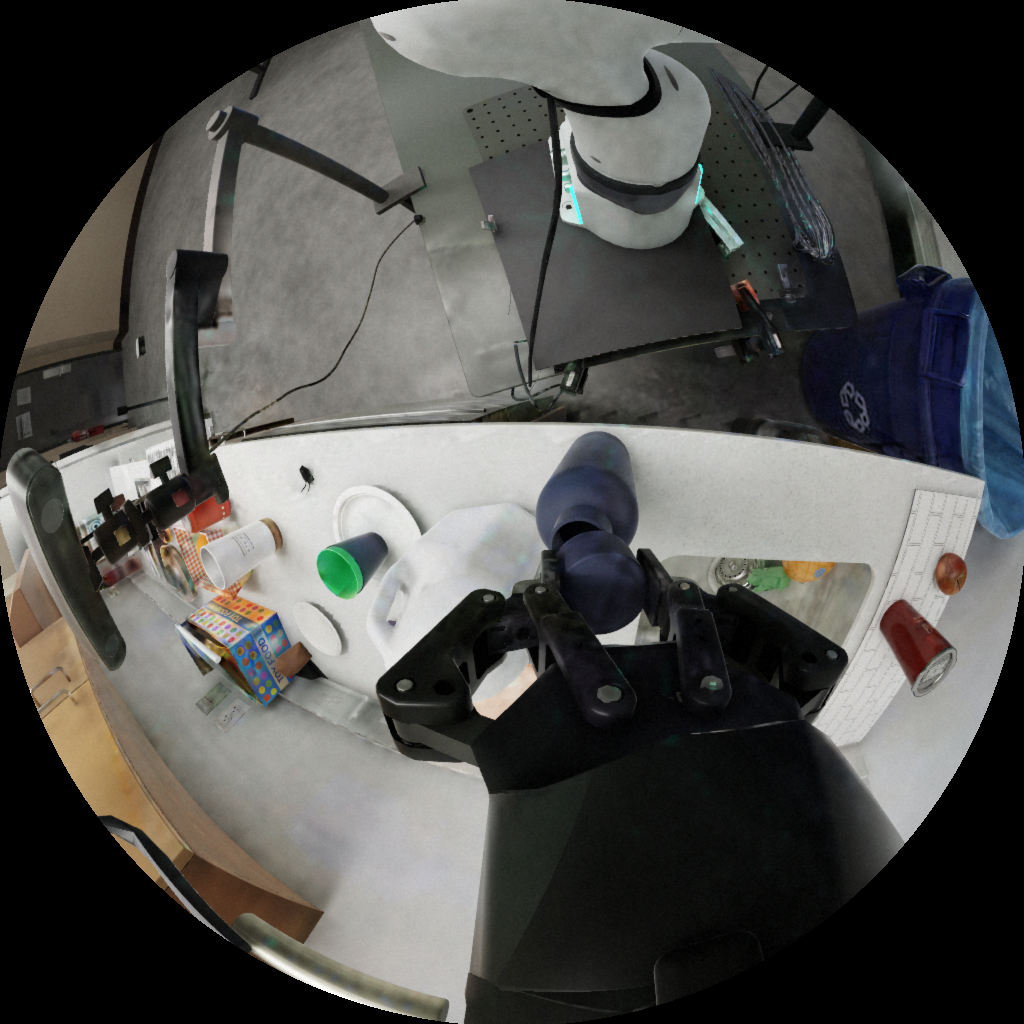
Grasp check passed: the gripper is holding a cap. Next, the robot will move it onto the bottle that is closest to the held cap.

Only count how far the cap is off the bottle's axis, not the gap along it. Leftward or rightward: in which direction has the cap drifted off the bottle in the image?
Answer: Rightward
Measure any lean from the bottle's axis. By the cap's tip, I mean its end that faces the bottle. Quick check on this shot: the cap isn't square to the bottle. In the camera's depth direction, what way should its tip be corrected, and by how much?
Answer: Toward the camera, 6.0°
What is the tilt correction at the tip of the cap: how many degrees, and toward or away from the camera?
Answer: 6.0° toward the camera
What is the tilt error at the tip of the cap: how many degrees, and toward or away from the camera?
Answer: 6.0° away from the camera
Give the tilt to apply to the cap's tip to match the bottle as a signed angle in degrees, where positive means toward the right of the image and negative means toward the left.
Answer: +12.2°
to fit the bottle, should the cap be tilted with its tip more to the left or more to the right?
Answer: right
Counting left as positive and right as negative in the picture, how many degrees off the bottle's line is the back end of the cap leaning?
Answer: -12.2°
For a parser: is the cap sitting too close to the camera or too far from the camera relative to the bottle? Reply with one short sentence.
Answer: It is too close to the camera.
